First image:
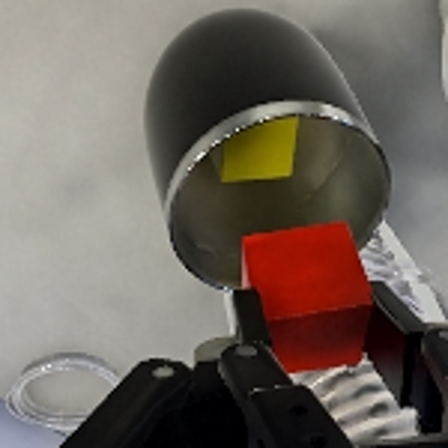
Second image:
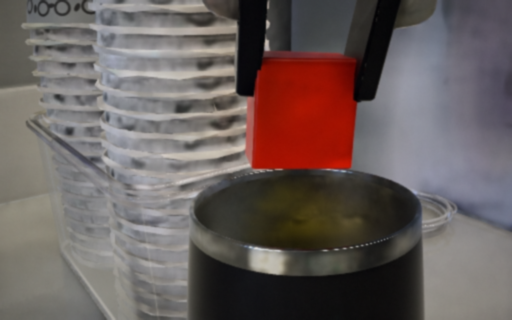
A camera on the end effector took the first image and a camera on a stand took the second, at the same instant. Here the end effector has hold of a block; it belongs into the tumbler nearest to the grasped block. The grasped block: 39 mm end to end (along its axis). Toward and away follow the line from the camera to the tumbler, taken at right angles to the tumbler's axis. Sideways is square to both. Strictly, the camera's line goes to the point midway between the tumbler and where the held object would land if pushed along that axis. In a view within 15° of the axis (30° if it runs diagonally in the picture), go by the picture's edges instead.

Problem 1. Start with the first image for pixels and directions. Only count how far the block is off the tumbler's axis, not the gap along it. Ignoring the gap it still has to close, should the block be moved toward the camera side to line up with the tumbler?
Yes
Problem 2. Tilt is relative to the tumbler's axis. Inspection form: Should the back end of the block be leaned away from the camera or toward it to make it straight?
The back end should be leaned 5° toward the camera.
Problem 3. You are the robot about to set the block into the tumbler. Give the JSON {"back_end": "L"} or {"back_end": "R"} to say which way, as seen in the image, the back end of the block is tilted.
{"back_end": "L"}
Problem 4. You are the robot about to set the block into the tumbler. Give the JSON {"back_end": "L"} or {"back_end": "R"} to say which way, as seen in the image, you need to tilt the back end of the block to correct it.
{"back_end": "R"}
